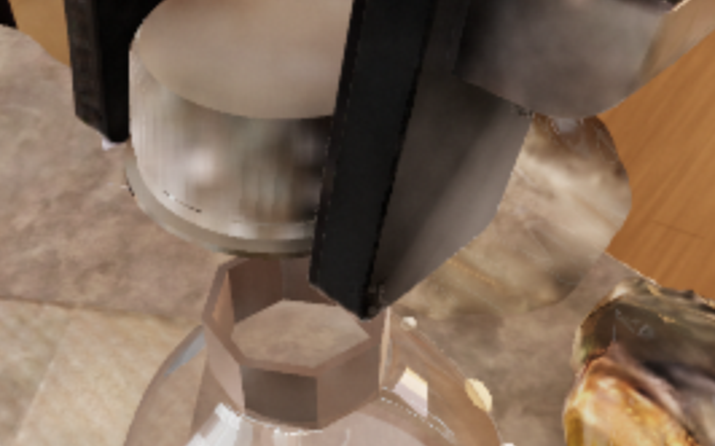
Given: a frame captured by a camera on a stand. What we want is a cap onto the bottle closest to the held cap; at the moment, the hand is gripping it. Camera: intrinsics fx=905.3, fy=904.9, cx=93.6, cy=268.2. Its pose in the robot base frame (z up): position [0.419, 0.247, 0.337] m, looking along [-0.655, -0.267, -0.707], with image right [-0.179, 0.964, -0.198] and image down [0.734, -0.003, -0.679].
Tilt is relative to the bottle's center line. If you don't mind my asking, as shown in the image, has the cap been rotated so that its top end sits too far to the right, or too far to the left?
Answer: Its top end sits 8° too far to the right.
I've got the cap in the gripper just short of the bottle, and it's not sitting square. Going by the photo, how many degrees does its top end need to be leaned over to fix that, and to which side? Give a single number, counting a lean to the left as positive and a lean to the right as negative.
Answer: 8°
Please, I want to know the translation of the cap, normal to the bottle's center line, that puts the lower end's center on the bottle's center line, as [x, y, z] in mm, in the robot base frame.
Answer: [-1.6, 2.3, 0.0]
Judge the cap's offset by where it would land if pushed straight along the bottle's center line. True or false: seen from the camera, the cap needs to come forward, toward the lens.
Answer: False
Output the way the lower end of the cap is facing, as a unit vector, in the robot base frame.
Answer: [0.04, -0.13, -0.99]
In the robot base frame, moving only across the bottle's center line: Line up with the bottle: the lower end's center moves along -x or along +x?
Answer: -x
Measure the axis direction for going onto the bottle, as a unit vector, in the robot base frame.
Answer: [0.00, 0.00, -1.00]
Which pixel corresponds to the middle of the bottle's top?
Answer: (295, 301)
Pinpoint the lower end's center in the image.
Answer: (263, 163)
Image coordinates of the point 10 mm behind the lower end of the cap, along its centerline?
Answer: (270, 86)
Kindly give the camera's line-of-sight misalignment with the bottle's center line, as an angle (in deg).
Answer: 41
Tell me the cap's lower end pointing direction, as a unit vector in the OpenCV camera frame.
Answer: [0.06, 0.70, 0.71]
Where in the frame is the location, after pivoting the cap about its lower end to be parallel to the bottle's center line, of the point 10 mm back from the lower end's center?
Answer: (257, 88)
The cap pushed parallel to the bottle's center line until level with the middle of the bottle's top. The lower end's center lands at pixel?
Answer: (276, 310)
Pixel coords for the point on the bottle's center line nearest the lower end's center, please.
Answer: (285, 152)
